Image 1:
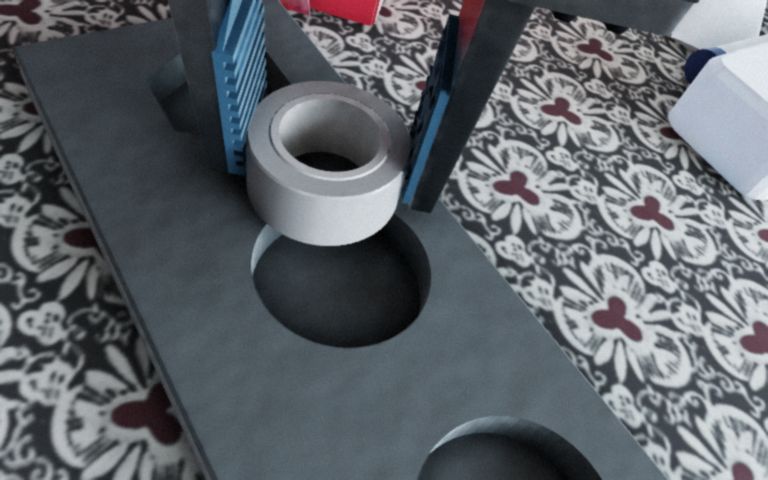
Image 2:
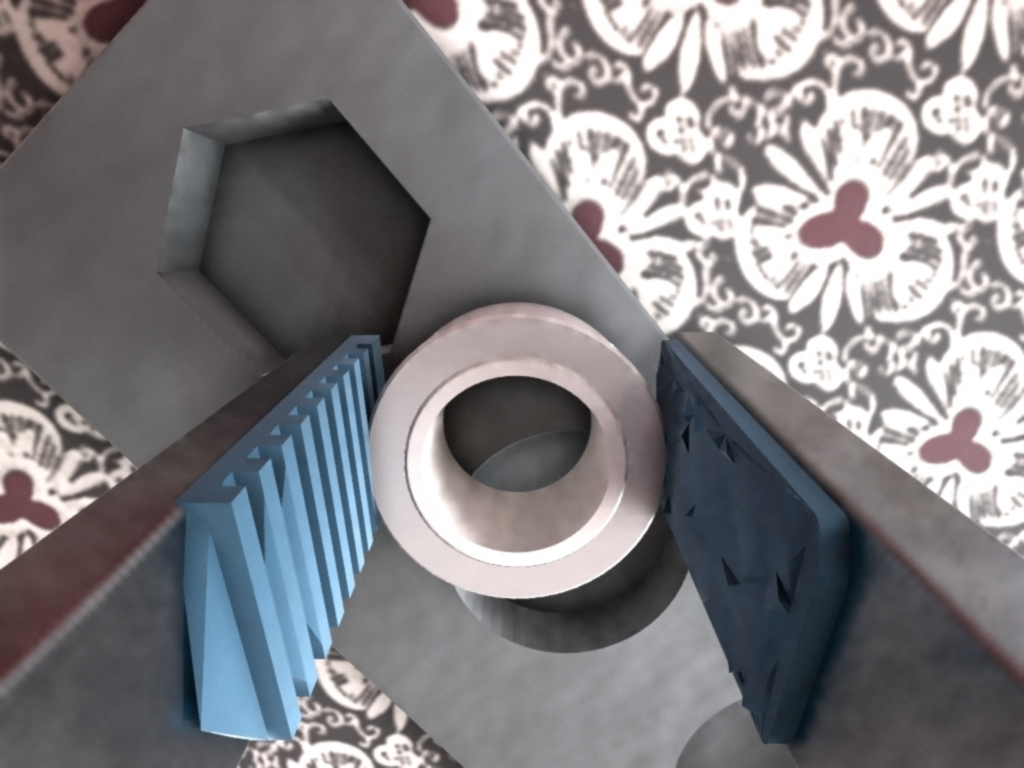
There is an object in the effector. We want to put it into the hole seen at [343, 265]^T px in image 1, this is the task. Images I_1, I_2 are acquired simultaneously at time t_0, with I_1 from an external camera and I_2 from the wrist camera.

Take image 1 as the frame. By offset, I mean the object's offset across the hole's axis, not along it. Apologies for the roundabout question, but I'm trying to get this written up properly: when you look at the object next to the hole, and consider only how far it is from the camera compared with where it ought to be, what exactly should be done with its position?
Move it closer to the camera
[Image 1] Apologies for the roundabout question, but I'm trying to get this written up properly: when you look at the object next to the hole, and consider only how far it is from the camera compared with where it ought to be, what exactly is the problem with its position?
It's too far from the camera
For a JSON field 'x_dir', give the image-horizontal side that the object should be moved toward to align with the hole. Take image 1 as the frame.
right
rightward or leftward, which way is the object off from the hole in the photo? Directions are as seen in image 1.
leftward
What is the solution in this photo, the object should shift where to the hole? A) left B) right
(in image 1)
B
